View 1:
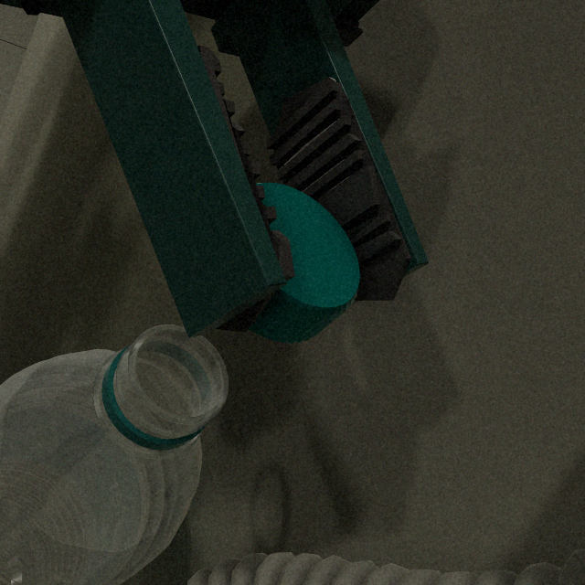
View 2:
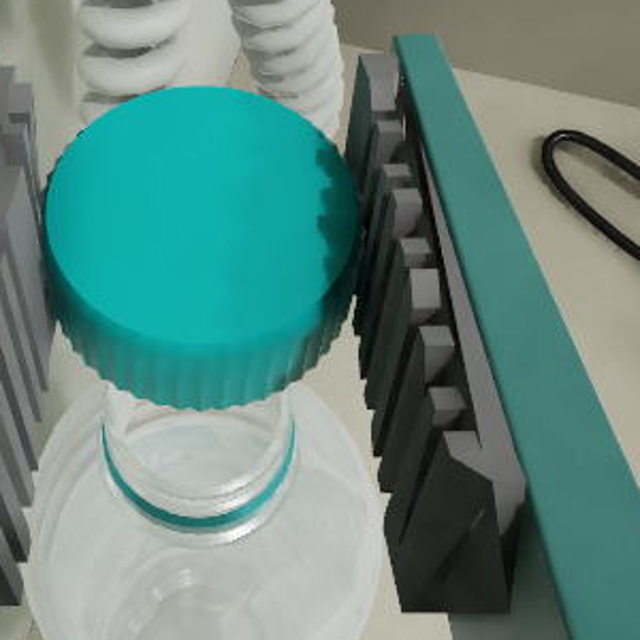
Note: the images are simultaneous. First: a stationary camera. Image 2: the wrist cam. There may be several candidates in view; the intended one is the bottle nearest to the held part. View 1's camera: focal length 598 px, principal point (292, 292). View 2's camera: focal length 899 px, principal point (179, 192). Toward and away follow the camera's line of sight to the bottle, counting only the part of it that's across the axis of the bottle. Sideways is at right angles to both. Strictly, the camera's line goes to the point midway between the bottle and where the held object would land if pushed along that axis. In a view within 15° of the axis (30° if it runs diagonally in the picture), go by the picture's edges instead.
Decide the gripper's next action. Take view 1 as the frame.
Move the held part 2 mm toward the bottom of the picture. Then guide it straight on.
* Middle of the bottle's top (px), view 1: (182, 371)
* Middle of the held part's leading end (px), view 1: (268, 274)
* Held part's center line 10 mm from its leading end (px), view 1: (295, 248)
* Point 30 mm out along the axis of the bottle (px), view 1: (243, 311)
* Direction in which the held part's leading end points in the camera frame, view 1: [-0.57, 0.51, 0.64]
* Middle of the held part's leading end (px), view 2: (200, 266)
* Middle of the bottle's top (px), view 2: (197, 400)
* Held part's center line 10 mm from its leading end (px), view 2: (200, 213)
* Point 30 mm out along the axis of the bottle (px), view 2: (196, 305)
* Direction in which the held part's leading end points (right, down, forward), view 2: [0.02, 0.57, 0.82]
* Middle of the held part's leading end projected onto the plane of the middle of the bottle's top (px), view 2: (201, 412)
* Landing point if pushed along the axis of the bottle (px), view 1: (177, 365)

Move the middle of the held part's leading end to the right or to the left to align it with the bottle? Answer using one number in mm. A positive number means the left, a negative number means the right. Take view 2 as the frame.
1
